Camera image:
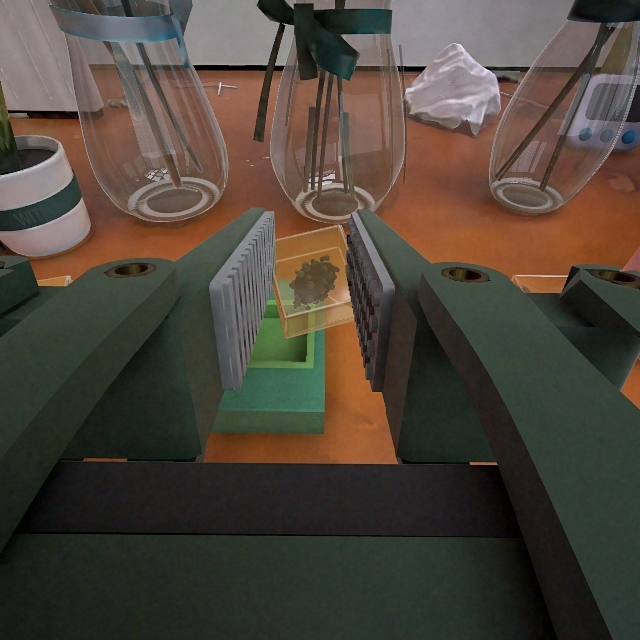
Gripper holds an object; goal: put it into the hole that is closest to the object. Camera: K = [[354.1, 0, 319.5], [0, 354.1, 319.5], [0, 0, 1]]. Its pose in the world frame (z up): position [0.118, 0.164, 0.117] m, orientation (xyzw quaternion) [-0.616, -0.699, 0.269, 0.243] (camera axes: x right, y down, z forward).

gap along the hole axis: 28.3 mm
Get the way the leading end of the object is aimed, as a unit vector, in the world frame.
[-0.34, -0.04, -0.94]
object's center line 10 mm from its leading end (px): [314, 276]
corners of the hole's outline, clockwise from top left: [244, 304], [308, 305], [306, 361], [231, 360]
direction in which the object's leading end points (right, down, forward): [-0.01, 0.38, 0.92]
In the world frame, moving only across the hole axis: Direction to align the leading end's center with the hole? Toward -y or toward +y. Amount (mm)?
-y, 18.5 mm
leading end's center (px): [314, 290]
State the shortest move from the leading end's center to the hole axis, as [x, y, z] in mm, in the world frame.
[-2.3, -18.5, 0.0]
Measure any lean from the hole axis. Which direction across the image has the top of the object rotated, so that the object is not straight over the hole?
Left
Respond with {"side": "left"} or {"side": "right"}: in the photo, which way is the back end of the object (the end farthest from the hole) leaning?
{"side": "left"}
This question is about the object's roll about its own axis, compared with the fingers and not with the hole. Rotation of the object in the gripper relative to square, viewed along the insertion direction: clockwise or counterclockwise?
Counterclockwise
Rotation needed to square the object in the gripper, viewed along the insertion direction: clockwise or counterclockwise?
Clockwise
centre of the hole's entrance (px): [273, 330]
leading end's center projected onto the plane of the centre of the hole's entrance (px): [314, 339]
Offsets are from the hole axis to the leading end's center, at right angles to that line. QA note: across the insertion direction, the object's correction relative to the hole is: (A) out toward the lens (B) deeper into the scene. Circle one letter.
B
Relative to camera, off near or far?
Near
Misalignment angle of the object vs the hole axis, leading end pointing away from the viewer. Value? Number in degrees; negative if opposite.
+20
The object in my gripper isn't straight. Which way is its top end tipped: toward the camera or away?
Toward the camera.
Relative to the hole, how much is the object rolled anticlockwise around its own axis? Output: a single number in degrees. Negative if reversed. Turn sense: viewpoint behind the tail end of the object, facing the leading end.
+17
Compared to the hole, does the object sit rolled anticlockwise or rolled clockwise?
anticlockwise
